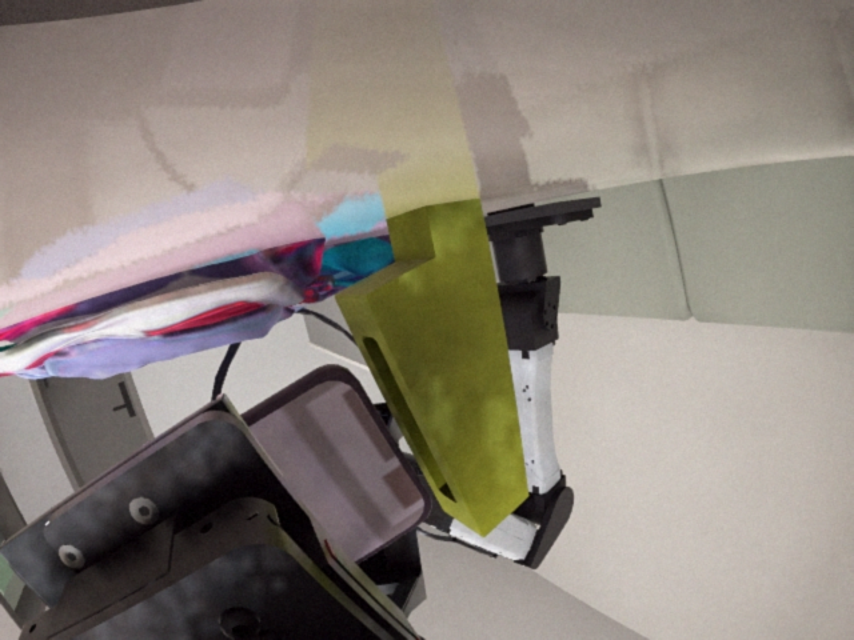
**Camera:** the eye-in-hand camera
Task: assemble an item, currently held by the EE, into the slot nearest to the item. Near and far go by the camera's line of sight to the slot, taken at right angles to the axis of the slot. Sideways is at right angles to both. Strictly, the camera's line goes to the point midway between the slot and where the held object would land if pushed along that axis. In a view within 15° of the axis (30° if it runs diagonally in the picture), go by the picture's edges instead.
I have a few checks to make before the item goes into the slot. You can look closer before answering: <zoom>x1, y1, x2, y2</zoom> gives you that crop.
<zoom>220, 260, 550, 590</zoom>
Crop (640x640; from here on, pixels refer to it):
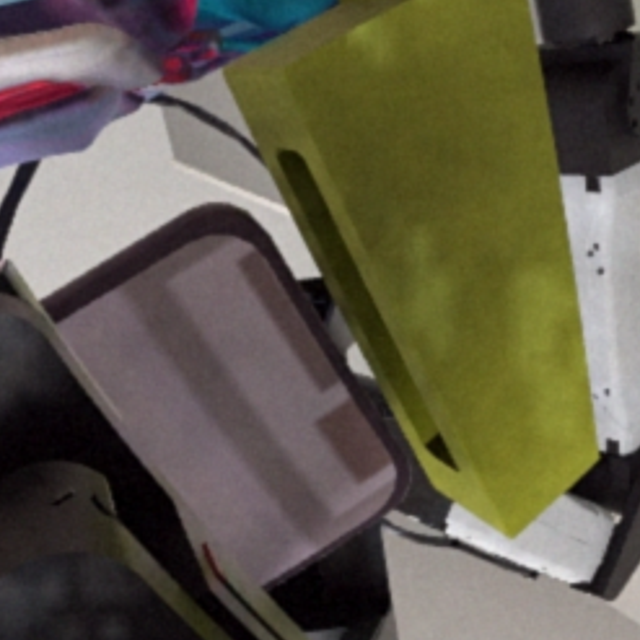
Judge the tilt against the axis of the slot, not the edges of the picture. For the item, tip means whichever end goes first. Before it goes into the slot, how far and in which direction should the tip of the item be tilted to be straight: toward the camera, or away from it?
10° away from the camera
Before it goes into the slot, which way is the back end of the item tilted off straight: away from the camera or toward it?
The back end is tilted 10° away from the camera.
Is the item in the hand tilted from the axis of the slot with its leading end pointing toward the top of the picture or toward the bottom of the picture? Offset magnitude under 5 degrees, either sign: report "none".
none
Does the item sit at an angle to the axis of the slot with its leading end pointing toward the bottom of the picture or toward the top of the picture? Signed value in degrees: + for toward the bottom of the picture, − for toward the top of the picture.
+2
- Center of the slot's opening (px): [372, 325]
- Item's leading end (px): [337, 349]
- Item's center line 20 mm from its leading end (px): [251, 404]
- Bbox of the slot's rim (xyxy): [270, 145, 462, 475]
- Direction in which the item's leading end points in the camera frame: [0.82, -0.50, 0.29]
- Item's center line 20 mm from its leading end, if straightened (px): [254, 408]
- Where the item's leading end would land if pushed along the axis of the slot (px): [371, 324]
